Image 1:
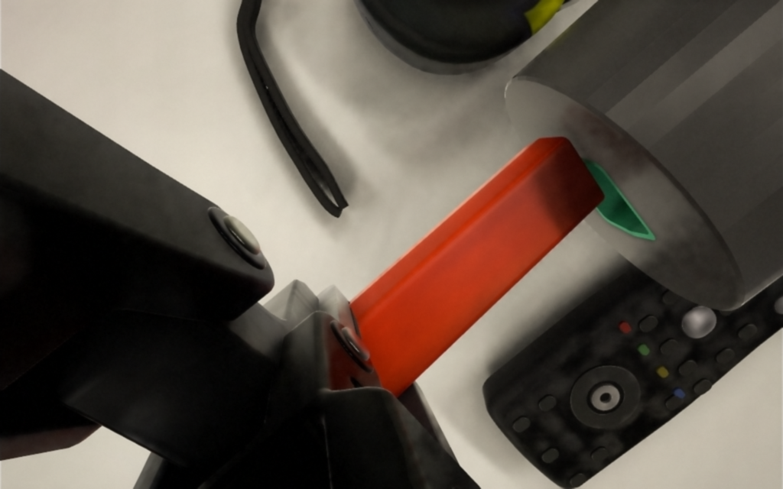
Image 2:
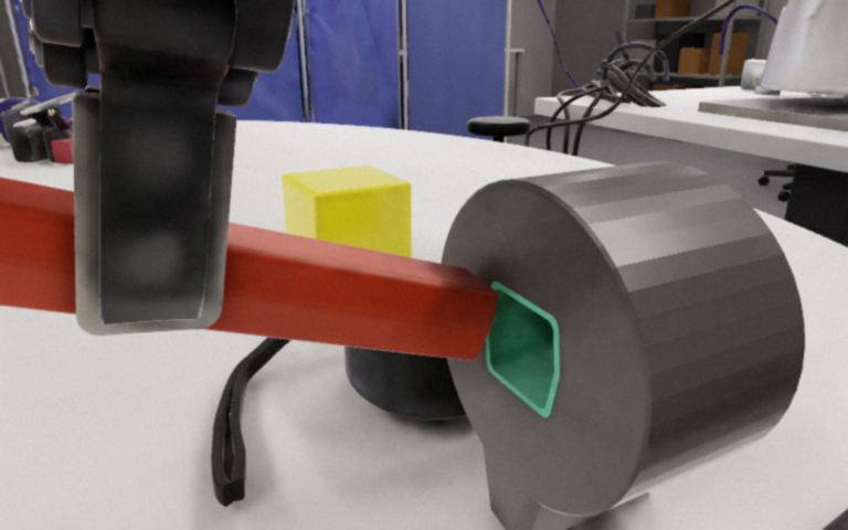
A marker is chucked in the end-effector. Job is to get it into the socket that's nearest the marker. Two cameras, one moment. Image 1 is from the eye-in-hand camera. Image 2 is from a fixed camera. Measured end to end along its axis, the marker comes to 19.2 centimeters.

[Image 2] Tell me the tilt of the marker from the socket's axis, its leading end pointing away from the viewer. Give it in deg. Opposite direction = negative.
7
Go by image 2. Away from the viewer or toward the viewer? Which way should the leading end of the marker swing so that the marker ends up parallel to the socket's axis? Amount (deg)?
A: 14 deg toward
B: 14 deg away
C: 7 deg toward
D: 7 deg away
C
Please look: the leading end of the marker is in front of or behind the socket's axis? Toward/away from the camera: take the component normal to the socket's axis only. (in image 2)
Behind
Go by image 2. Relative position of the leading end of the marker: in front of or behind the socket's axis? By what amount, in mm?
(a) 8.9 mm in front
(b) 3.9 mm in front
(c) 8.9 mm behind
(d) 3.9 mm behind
c
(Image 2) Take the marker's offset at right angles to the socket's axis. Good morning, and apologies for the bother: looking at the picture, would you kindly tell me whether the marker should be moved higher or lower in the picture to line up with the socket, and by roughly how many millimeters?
Lower, by 10.1 mm
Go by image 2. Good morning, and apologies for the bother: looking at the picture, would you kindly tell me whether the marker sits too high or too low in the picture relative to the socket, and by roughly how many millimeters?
Too high, by 10.1 mm
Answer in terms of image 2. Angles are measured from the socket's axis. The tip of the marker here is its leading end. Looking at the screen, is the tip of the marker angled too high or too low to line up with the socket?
Too low
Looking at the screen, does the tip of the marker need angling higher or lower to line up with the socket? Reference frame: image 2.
Higher
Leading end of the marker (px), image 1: (562, 171)
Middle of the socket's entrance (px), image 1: (602, 195)
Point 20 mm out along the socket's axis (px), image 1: (539, 248)
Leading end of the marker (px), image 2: (469, 313)
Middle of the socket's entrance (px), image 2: (519, 347)
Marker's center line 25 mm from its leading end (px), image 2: (372, 297)
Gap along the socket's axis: 4.9 mm
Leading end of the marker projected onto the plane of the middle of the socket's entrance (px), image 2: (487, 309)
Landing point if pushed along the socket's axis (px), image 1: (579, 157)
